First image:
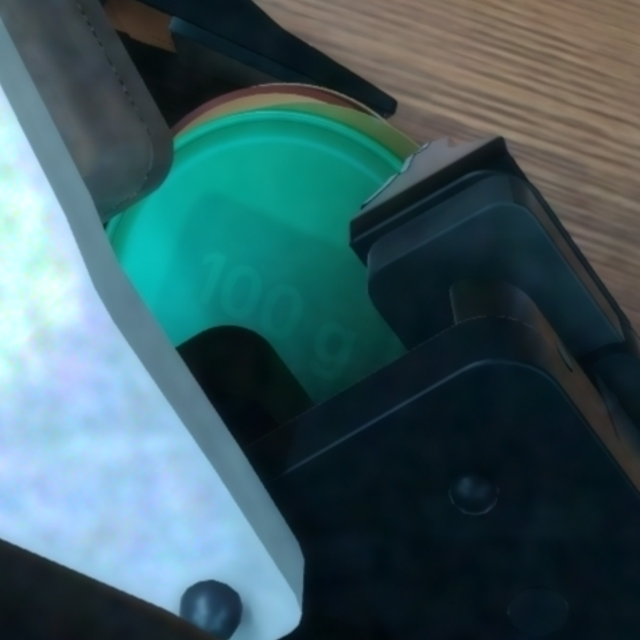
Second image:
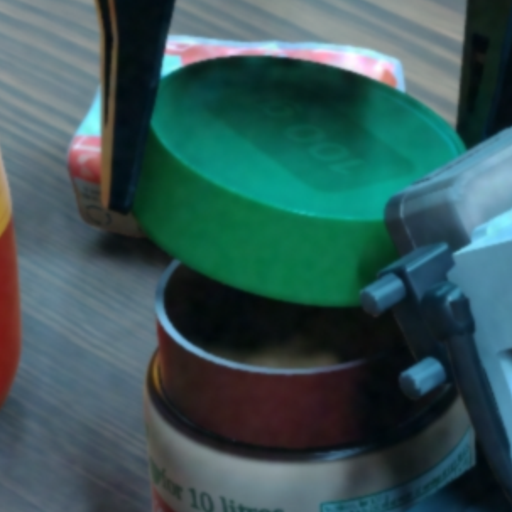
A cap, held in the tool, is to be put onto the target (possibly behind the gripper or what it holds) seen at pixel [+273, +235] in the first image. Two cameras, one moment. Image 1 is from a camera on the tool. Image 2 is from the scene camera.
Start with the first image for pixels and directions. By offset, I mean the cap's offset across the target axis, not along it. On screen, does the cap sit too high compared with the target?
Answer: No

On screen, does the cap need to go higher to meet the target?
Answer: Yes

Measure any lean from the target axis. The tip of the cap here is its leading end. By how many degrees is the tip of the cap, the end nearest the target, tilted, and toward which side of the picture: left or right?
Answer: 12° to the right

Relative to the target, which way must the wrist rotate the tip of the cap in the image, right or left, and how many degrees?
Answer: Left, 12 degrees

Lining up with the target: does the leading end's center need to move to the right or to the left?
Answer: left

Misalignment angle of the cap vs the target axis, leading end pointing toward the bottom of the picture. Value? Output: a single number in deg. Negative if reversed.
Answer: -9

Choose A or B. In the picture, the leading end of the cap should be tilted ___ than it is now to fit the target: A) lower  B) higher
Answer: A
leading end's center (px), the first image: (305, 287)
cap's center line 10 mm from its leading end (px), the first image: (289, 298)
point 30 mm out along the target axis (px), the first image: (257, 232)
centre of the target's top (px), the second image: (301, 290)
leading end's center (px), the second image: (289, 218)
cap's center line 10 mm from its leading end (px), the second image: (299, 176)
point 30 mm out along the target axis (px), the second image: (293, 161)
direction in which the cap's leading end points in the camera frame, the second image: [-0.20, 0.85, 0.49]
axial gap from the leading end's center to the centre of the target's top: 10.0 mm
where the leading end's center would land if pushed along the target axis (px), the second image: (292, 260)
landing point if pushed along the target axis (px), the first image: (308, 285)

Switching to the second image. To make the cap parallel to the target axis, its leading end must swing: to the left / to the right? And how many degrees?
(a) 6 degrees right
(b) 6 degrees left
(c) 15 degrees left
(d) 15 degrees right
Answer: d

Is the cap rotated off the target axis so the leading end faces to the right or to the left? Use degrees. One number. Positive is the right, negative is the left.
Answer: -15
